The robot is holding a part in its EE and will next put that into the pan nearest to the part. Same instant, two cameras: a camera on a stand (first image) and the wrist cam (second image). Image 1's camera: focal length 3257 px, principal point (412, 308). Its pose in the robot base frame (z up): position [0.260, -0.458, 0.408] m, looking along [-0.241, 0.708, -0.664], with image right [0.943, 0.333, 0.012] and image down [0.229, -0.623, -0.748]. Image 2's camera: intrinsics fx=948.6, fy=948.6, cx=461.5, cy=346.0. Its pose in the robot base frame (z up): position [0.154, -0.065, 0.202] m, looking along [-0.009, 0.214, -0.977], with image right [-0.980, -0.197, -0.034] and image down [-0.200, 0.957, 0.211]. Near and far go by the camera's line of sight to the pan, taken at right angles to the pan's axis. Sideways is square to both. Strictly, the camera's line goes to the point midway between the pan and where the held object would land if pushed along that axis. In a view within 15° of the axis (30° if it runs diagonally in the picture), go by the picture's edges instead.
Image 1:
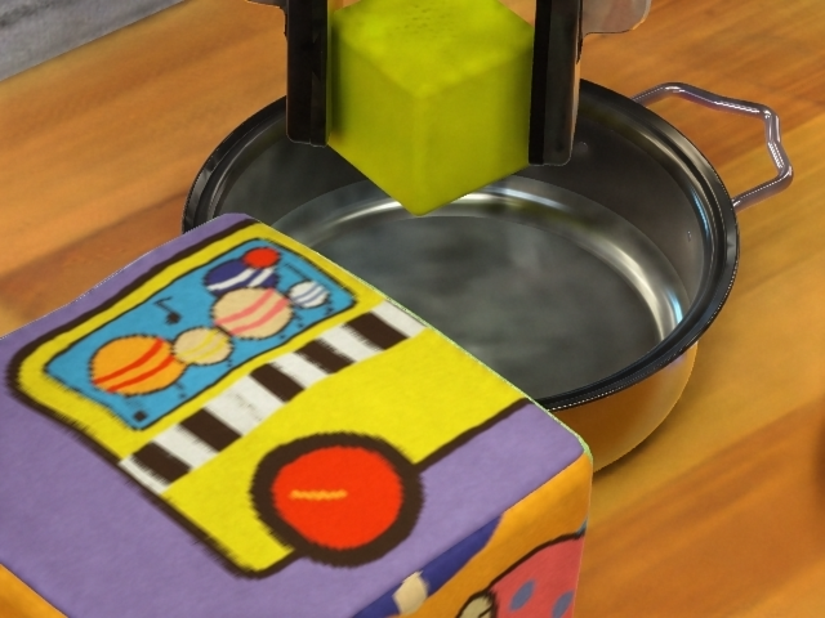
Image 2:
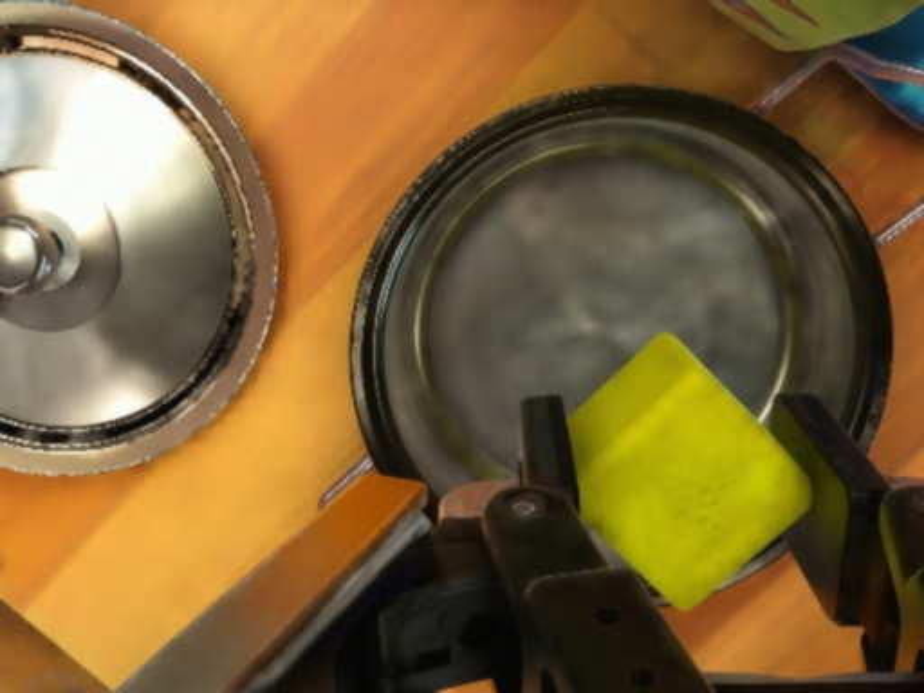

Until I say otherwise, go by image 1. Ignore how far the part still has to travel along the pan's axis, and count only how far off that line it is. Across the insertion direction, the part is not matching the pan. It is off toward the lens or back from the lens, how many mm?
Back from the lens, 12.7 mm.
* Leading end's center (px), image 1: (431, 154)
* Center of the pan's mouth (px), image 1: (460, 226)
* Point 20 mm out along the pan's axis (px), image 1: (463, 140)
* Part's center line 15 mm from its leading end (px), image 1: (432, 87)
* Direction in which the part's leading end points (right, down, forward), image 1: [-0.01, 0.76, 0.65]
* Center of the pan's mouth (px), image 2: (618, 363)
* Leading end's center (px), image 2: (659, 436)
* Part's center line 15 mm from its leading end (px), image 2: (674, 465)
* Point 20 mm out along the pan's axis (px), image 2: (633, 391)
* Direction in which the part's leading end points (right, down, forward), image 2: [0.03, -0.23, 0.97]
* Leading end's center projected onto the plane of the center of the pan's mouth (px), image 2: (653, 425)
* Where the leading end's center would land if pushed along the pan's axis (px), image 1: (431, 181)

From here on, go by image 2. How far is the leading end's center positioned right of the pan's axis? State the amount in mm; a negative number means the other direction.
0.1
